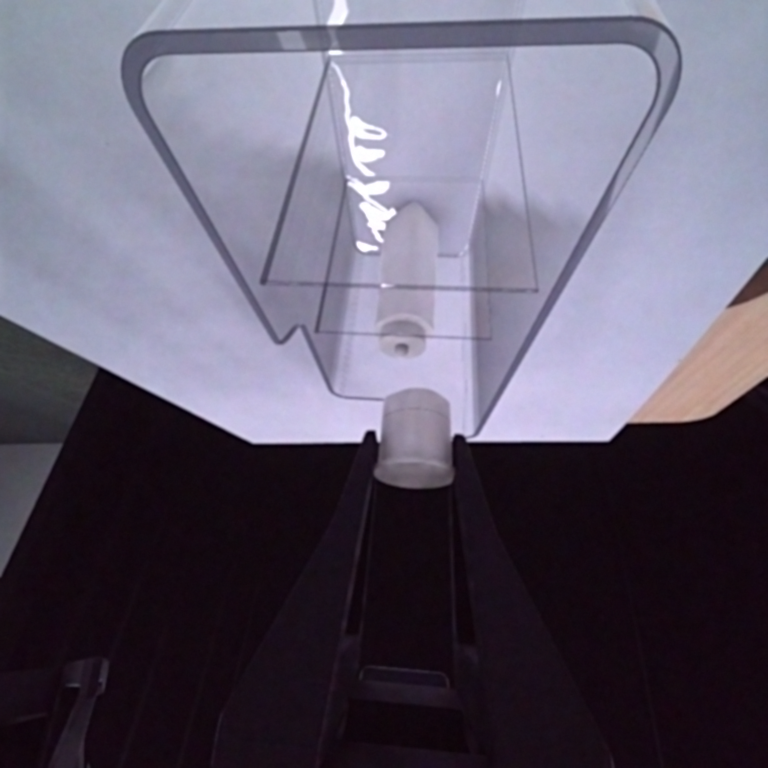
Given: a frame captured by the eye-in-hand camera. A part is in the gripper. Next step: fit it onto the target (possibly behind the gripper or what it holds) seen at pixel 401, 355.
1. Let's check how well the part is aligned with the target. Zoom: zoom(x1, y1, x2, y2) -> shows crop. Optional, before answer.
zoom(330, 310, 500, 480)
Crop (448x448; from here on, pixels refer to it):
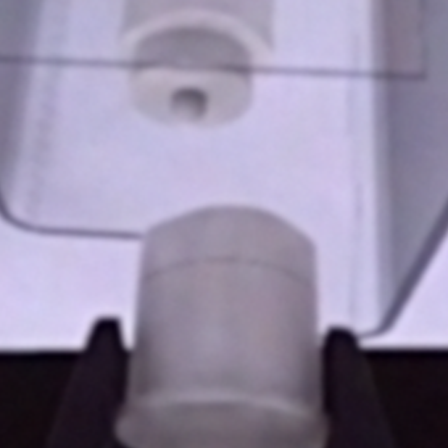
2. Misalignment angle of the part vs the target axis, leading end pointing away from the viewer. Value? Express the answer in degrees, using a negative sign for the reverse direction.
6
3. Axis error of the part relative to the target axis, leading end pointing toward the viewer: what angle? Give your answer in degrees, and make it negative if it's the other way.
-6
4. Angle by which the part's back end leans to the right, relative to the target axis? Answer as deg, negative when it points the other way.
1
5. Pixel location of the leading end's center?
(227, 250)
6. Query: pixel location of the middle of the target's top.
(188, 119)
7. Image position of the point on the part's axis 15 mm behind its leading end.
(224, 353)
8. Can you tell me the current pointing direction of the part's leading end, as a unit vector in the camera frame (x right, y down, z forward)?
[0.07, -0.85, 0.53]
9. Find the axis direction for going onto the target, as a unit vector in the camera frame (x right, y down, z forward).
[0.08, -0.90, 0.43]
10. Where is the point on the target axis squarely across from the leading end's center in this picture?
(178, 253)
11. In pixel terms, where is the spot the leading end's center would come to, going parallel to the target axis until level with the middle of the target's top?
(234, 114)
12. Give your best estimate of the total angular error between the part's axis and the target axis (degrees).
6
